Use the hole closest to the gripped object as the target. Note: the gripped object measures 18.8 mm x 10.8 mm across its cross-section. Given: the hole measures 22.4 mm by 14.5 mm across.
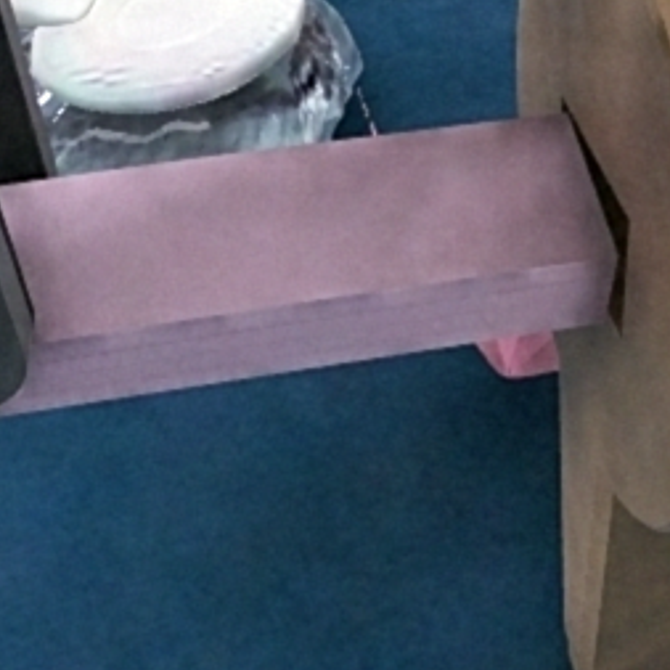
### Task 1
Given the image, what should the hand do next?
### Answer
Roll the gripped object 14 degrees counterclockwise, as seen from its tail end. Then slide it straight in.
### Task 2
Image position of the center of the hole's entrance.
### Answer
x=590, y=213
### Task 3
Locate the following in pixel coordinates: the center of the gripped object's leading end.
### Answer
x=585, y=216
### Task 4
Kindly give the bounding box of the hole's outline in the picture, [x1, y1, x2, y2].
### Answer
[559, 95, 629, 340]
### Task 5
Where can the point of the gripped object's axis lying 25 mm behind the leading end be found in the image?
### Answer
x=337, y=250
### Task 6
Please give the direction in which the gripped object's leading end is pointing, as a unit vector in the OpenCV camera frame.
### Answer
[0.98, -0.13, 0.17]
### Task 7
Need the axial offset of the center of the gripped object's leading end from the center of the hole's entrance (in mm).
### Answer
1 mm
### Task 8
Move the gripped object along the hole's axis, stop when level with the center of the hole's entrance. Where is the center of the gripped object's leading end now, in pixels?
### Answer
x=590, y=215
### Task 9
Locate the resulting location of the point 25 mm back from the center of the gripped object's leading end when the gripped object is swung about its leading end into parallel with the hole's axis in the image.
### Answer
x=337, y=254
